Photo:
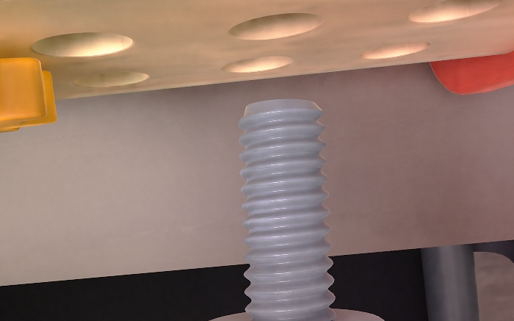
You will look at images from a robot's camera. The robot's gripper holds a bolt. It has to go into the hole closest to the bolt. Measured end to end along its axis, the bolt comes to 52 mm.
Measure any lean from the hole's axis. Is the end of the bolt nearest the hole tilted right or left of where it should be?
right
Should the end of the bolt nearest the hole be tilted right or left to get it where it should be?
left
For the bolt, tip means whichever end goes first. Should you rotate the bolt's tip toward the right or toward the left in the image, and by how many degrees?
Toward the left, 4°
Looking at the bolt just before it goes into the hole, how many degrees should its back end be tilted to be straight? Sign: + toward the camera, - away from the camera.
-4°
